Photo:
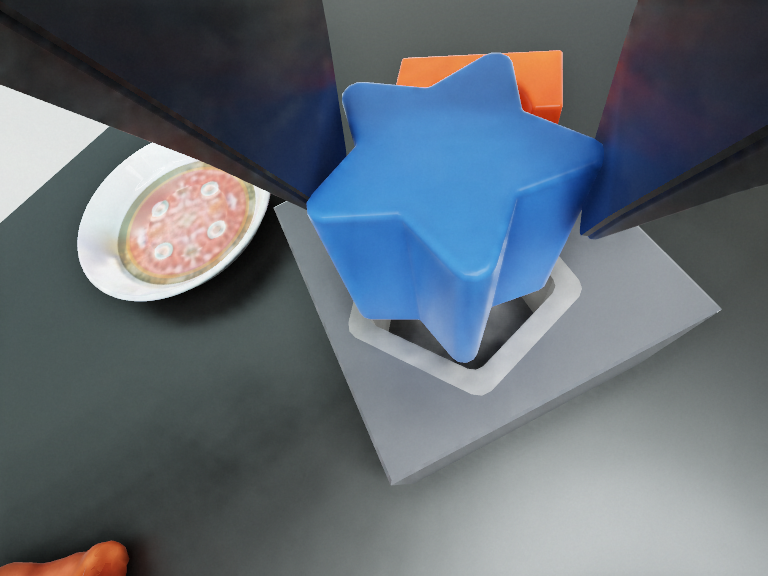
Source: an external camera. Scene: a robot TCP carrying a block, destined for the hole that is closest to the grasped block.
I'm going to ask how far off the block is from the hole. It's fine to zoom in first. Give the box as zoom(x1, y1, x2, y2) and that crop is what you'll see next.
zoom(260, 70, 660, 470)
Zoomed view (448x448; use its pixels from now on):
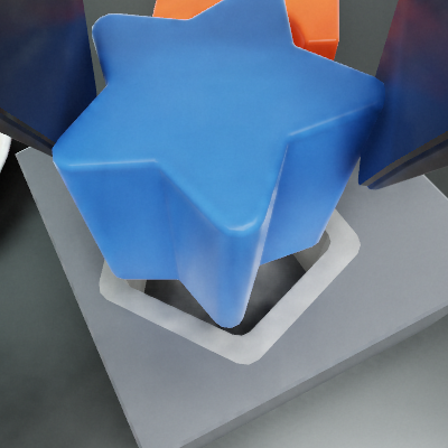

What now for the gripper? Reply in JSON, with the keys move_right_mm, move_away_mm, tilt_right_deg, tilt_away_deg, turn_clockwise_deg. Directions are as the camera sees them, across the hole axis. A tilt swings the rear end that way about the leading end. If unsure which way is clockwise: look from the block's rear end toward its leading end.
{"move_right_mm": 2.0, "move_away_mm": -0.2, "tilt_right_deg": -2, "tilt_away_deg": 0, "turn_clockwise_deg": 0}
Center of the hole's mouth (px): (217, 232)
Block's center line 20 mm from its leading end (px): (207, 171)
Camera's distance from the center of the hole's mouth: 9.8 cm
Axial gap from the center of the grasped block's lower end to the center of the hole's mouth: 2.7 mm
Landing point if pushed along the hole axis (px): (208, 232)
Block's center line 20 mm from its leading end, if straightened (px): (203, 172)
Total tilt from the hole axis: 2 degrees
